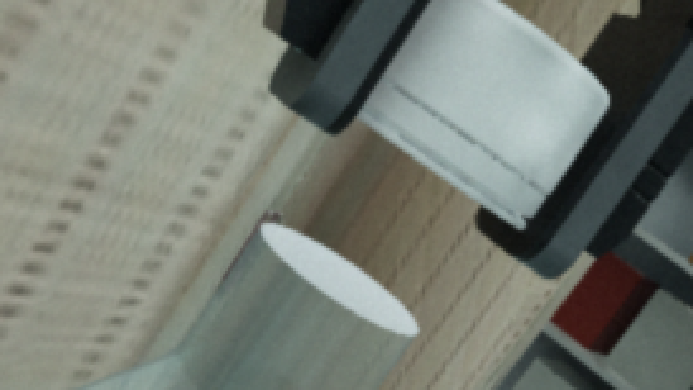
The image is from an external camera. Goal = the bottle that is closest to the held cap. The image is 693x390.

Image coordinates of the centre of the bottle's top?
(341, 278)
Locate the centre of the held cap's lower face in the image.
(428, 165)
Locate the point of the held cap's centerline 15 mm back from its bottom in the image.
(492, 70)
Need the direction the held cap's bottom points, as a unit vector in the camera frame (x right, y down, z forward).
[-0.57, 0.81, 0.12]
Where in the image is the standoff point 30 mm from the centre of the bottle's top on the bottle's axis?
(466, 97)
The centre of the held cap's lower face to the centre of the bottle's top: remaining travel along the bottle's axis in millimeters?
20 mm
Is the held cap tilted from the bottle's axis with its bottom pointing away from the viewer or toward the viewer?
toward
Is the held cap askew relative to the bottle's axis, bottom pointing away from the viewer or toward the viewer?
toward
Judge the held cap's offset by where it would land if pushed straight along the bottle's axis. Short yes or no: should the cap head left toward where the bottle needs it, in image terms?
Yes
